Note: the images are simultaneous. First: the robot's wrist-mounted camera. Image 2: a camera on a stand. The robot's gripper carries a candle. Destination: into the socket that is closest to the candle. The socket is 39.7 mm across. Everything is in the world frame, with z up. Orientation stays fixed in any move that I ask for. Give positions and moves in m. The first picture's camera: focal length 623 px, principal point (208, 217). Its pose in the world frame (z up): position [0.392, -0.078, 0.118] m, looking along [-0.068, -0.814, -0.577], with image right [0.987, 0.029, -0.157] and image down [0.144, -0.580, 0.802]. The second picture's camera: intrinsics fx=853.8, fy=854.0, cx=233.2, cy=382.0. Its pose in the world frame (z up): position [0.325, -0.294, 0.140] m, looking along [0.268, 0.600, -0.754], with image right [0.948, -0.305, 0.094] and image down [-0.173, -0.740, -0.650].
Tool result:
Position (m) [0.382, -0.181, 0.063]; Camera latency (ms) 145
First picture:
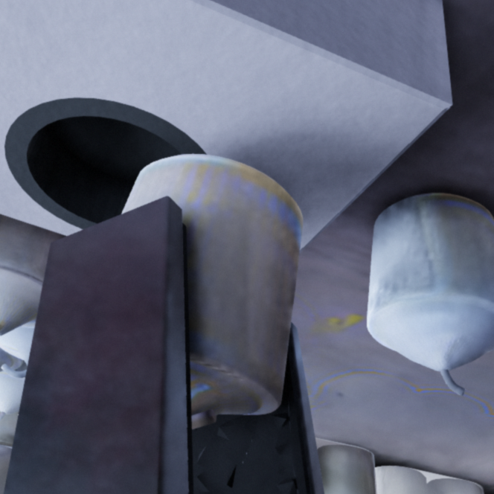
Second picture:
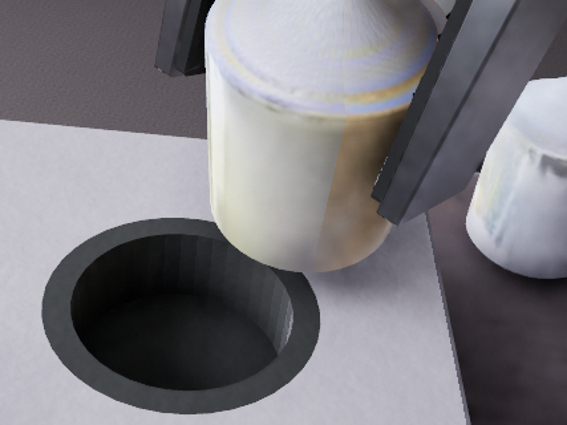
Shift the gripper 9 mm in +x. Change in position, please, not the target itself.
[0.009, 0.000, 0.000]
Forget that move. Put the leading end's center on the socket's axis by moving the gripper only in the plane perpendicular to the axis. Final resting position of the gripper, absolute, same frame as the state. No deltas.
[0.356, -0.192, 0.063]
